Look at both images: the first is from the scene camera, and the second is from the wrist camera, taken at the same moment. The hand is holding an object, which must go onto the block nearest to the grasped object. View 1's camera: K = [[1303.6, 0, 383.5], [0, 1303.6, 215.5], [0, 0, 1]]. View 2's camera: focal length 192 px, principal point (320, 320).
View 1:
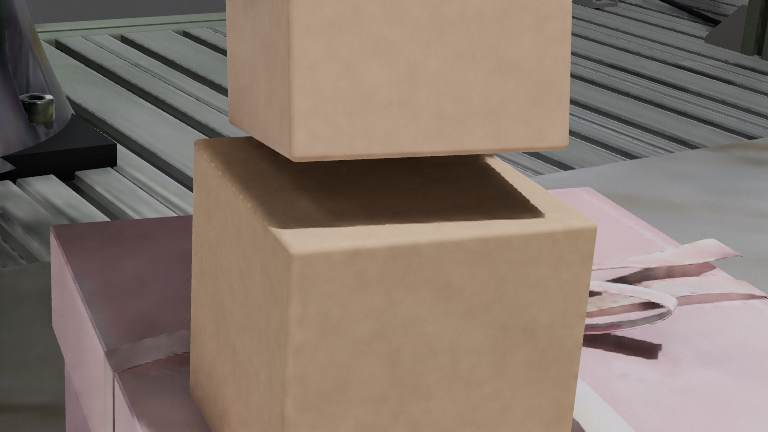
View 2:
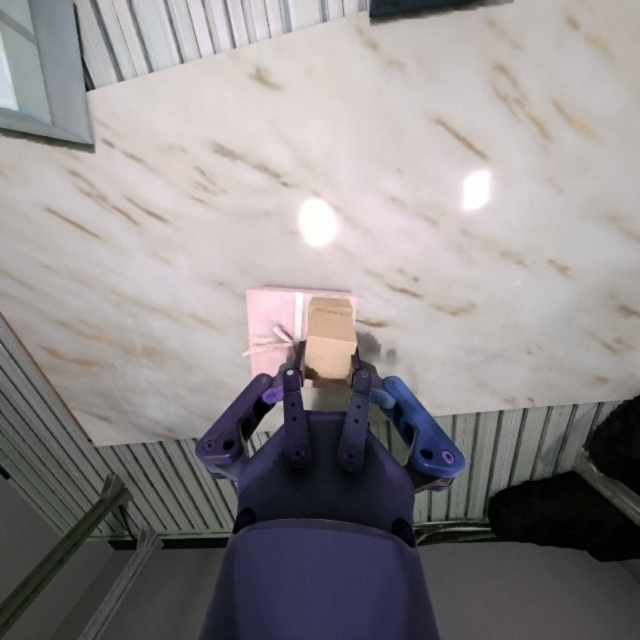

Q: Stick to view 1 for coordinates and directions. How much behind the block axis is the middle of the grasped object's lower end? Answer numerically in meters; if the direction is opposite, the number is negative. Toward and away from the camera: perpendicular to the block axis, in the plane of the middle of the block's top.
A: 0.0008

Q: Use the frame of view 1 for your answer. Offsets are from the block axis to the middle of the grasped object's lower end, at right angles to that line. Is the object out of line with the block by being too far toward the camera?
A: No

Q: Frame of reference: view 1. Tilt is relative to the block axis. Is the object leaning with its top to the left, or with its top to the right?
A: Top to the left

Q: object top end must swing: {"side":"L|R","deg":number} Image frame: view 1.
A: {"side":"R","deg":4}

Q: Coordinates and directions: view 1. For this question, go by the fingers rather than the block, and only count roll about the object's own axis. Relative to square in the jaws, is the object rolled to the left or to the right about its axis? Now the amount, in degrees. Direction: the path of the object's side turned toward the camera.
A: left, 10°

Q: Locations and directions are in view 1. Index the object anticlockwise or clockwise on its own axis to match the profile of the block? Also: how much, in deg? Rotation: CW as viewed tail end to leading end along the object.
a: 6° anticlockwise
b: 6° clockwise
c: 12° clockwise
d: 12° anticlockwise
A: a

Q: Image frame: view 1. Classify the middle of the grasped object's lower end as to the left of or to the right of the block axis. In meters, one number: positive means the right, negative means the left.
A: -0.0002

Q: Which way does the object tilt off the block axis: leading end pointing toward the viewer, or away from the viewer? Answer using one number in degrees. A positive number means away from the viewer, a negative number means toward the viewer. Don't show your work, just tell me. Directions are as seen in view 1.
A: -9

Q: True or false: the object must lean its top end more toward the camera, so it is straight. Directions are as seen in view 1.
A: True
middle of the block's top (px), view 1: (383, 177)
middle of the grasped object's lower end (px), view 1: (385, 136)
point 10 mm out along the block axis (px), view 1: (387, 116)
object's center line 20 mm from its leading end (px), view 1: (385, 8)
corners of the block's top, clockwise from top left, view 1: (191, 137), (452, 124), (603, 223), (289, 250)
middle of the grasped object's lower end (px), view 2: (328, 332)
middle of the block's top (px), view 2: (328, 329)
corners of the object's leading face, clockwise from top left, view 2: (312, 309), (352, 316), (343, 352), (307, 347)
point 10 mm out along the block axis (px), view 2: (328, 333)
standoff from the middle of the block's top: 0.0065 m
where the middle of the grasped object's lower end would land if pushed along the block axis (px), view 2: (328, 330)
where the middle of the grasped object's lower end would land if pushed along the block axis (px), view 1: (382, 175)

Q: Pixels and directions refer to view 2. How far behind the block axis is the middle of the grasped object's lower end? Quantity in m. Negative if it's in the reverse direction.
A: 0.0008

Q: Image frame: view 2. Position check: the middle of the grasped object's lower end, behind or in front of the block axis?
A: behind
